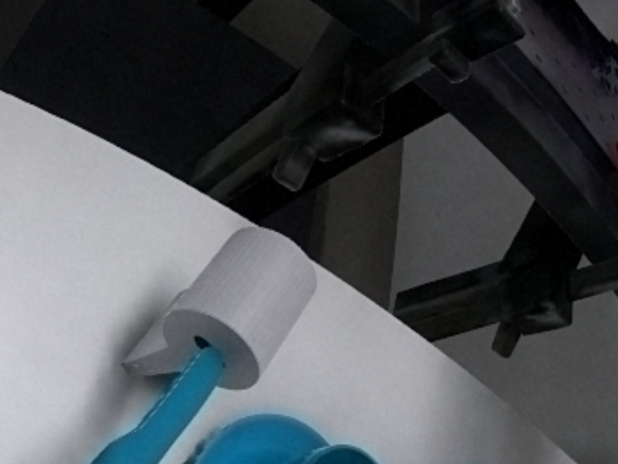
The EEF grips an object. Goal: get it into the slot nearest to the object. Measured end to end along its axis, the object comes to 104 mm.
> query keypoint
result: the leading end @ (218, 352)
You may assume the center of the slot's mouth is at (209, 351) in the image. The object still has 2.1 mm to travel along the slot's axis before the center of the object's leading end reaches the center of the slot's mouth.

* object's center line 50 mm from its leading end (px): (137, 458)
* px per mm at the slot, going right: 3.0
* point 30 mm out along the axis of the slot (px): (161, 418)
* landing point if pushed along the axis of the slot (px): (222, 347)

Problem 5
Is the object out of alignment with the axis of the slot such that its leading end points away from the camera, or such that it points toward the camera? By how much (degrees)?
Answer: away, 11°

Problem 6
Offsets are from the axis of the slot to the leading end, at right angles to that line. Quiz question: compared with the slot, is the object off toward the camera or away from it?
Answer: Toward it

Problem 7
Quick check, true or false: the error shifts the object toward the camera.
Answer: True
